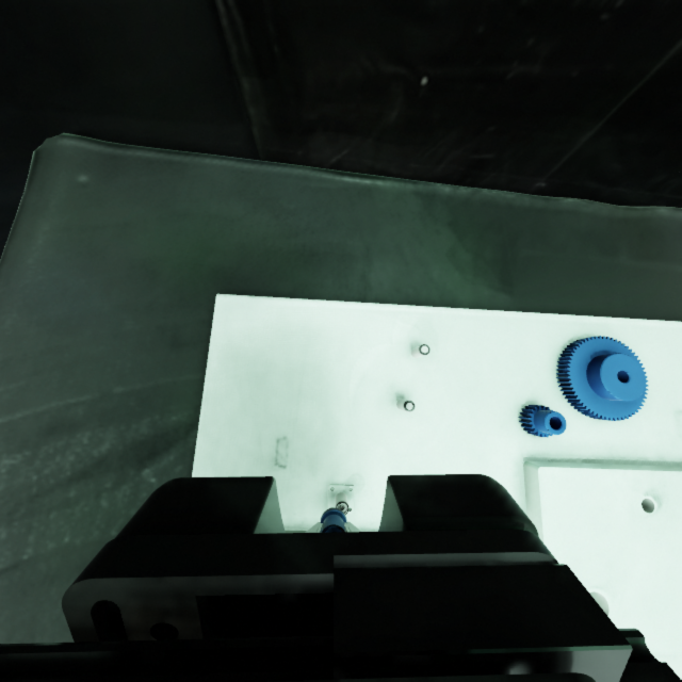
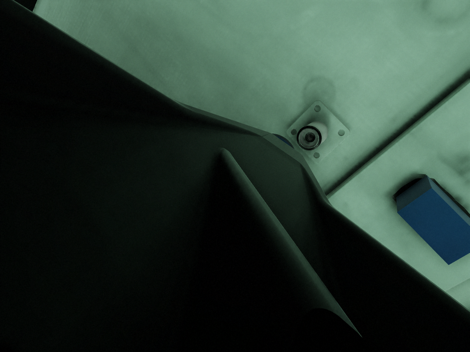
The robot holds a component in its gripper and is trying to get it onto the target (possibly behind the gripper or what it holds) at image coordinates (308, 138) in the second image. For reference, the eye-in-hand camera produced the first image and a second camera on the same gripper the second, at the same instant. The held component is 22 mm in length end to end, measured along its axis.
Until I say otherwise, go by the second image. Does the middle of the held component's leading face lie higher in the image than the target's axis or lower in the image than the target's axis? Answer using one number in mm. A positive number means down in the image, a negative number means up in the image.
2.6
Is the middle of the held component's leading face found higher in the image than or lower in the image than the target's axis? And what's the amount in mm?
2.6 mm lower
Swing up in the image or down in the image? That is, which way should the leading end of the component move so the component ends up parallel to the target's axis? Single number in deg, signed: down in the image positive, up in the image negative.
5
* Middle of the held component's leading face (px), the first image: (333, 520)
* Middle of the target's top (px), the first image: (342, 509)
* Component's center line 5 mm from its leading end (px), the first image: (333, 526)
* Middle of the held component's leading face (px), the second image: (272, 157)
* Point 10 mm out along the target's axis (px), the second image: (302, 143)
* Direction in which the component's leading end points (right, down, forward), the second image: [0.34, -0.33, 0.88]
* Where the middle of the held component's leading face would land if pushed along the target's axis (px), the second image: (290, 144)
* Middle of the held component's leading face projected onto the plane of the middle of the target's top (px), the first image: (332, 504)
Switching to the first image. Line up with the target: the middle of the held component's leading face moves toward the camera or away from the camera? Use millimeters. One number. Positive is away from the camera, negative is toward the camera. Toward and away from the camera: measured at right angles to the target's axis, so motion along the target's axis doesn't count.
3.5
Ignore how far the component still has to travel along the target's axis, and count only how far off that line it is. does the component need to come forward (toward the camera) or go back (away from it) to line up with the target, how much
back, 3.5 mm
